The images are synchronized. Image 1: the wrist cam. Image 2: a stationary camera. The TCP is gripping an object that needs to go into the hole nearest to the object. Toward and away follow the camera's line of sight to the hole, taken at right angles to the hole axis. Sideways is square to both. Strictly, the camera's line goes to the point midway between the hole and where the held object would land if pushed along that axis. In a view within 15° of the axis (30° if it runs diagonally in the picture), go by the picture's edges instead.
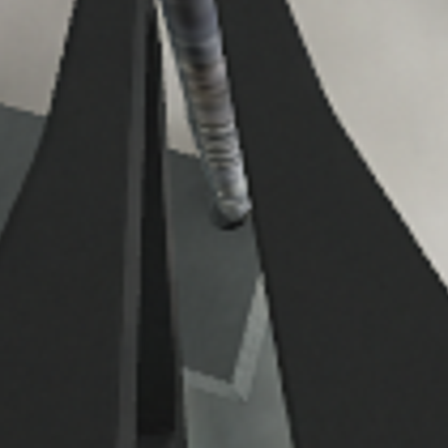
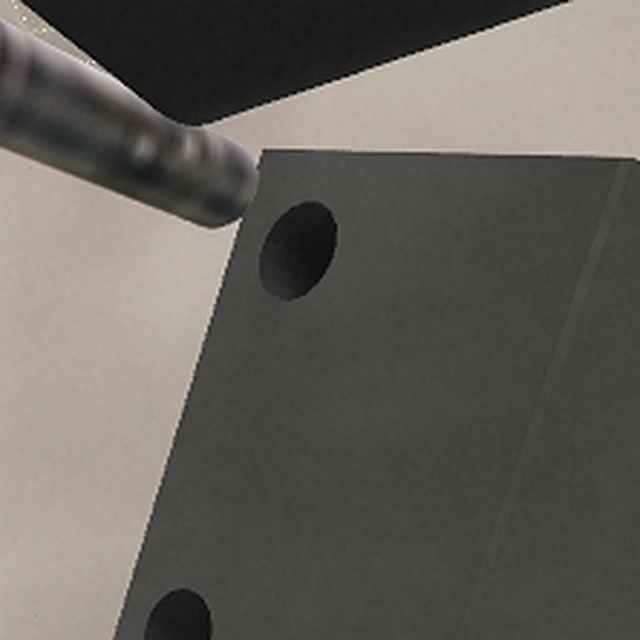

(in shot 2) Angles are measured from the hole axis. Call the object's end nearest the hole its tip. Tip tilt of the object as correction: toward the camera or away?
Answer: As correction, the tip should be tilted 2° away from the camera.
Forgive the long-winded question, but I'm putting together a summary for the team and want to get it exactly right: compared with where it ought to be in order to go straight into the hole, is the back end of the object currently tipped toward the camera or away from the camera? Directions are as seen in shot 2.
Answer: Away
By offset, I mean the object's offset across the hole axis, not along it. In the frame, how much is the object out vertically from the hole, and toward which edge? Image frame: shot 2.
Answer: 2.7 mm, toward the top edge
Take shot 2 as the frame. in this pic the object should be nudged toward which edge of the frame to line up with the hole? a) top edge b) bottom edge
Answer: b
